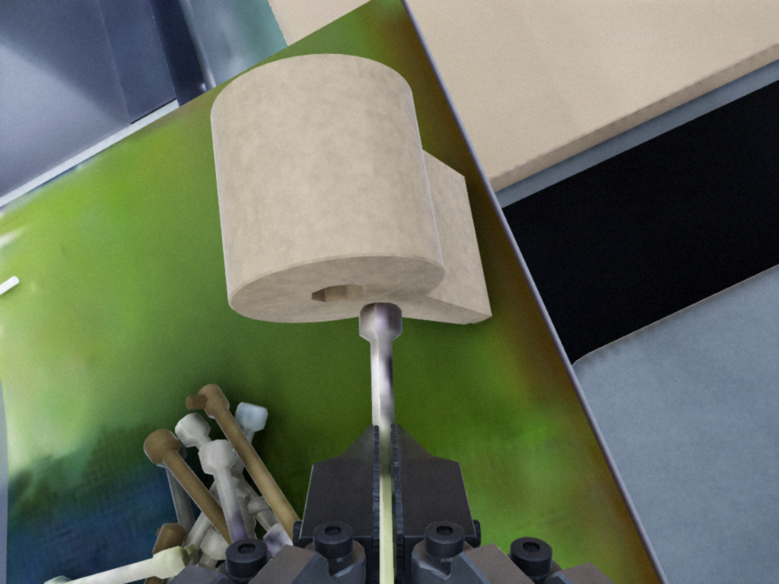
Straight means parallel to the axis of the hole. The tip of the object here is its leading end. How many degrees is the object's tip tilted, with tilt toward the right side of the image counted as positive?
7°

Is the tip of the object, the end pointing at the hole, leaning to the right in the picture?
Yes

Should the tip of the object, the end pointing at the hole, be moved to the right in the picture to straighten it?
No

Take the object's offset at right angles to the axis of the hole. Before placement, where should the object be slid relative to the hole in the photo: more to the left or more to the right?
It should be slid more to the left.

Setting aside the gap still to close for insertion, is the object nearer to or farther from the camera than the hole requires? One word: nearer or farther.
nearer

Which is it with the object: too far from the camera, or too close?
Too close to the camera, 1.9 mm.
